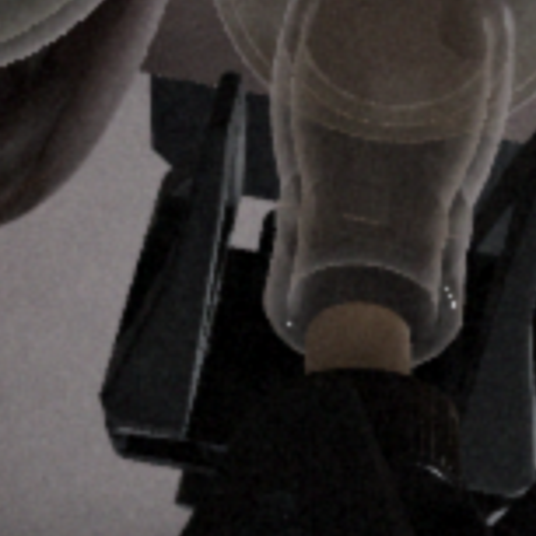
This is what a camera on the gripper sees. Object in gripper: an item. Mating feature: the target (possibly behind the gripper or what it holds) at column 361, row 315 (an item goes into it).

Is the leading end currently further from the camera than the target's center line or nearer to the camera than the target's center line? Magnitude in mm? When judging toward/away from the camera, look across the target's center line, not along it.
Nearer, 0.1 mm
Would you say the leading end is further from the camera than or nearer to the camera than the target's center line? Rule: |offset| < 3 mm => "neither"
neither
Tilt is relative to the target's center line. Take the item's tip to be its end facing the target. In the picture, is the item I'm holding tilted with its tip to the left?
Yes
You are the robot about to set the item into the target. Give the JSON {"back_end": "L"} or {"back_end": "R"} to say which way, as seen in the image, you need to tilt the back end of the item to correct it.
{"back_end": "L"}
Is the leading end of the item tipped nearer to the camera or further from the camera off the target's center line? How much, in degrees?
Nearer, 2 degrees
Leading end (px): [358, 330]
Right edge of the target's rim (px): [437, 325]
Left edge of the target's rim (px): [285, 306]
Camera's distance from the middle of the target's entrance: 13.4 cm
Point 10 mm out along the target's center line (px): [354, 369]
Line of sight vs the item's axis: 56 degrees
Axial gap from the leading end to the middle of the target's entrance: 2.9 mm
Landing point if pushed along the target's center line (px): [360, 315]
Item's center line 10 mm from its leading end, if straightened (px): [350, 385]
